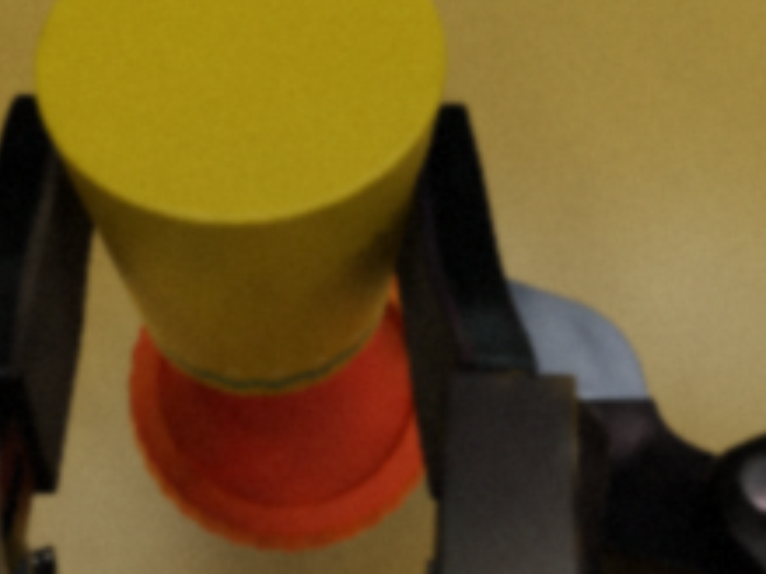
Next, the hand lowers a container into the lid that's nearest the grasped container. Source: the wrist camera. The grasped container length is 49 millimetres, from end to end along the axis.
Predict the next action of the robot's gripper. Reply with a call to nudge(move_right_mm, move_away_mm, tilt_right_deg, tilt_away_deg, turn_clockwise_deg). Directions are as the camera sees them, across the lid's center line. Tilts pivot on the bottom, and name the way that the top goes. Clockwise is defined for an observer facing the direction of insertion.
nudge(2.6, -7.1, 0, -7, 0)

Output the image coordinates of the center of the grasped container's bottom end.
[263, 280]

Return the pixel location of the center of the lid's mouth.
[288, 372]

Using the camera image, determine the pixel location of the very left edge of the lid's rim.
[158, 382]

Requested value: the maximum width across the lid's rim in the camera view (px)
258 px

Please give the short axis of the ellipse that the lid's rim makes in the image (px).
245 px

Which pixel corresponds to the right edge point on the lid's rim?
[416, 362]

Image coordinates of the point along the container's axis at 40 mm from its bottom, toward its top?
[246, 101]

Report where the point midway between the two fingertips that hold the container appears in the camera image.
[246, 152]

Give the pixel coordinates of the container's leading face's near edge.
[271, 397]

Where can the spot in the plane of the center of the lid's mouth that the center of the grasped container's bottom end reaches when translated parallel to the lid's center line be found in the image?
[268, 329]
